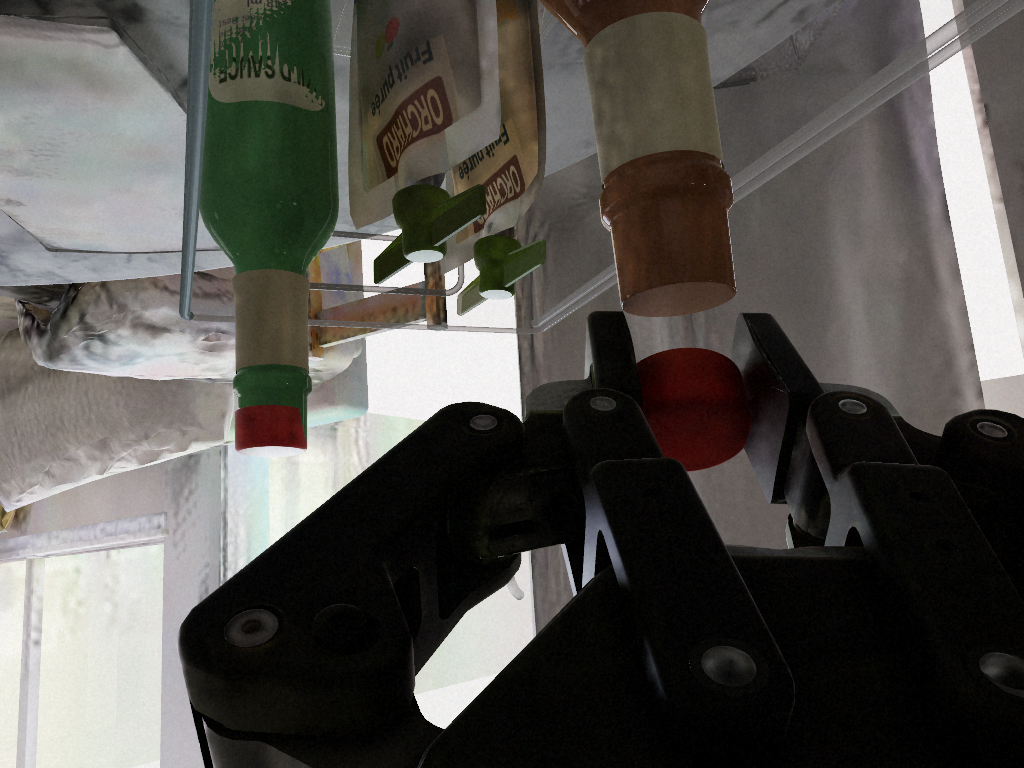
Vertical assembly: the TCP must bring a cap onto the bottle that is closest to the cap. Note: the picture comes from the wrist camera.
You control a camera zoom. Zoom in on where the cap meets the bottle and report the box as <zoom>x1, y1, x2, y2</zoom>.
<zoom>590, 280, 880, 570</zoom>
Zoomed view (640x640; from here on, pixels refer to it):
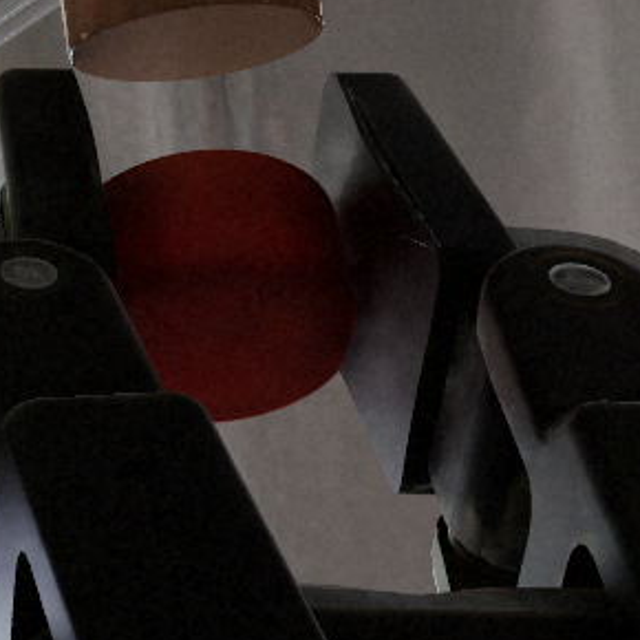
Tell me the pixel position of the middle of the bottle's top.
(194, 45)
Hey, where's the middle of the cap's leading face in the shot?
(197, 238)
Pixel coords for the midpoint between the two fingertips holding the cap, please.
(182, 167)
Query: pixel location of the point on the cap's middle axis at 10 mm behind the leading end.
(208, 329)
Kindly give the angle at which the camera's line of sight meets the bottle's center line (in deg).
74
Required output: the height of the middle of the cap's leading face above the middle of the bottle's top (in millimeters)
16.1
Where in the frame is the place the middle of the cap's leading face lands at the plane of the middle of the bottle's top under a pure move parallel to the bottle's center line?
(178, 68)
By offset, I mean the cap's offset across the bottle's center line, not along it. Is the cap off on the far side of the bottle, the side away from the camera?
Yes
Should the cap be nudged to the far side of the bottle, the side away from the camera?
No
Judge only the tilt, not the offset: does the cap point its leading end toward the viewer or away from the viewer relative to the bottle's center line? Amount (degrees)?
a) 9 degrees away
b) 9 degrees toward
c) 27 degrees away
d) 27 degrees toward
c
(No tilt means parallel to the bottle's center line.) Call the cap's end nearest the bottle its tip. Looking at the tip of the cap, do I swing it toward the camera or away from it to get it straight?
Toward
